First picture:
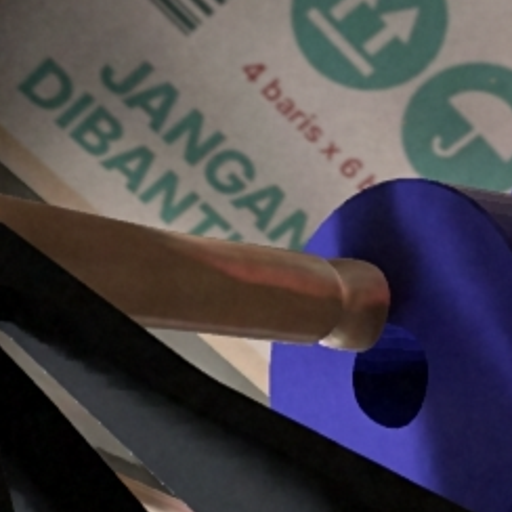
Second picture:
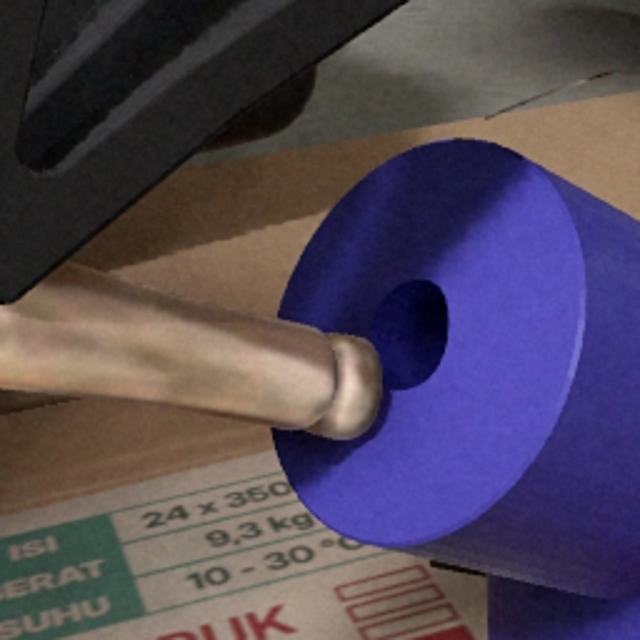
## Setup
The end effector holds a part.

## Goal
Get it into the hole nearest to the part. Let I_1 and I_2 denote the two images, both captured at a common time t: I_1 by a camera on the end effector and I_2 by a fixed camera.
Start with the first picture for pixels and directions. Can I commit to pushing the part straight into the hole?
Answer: Not yet. Swing the part's rear end 3° toward the bottom of the picture and 4° nearer to the camera, pivoting on its leading end. Move the part 10 mm toward the bottom of the picture and 5 mm nearer to the camera. Then slide it straight in.
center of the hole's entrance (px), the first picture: [388, 375]
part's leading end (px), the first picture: [360, 306]
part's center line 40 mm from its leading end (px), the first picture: [124, 273]
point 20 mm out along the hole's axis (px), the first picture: [284, 373]
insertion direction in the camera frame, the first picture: [0.75, 0.10, 0.65]
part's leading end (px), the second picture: [351, 388]
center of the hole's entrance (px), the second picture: [408, 334]
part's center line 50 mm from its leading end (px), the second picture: [54, 326]
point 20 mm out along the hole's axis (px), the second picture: [308, 296]
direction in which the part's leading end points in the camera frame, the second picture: [0.72, 0.21, 0.66]
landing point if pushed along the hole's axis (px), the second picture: [361, 392]
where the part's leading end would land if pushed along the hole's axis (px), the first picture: [371, 306]
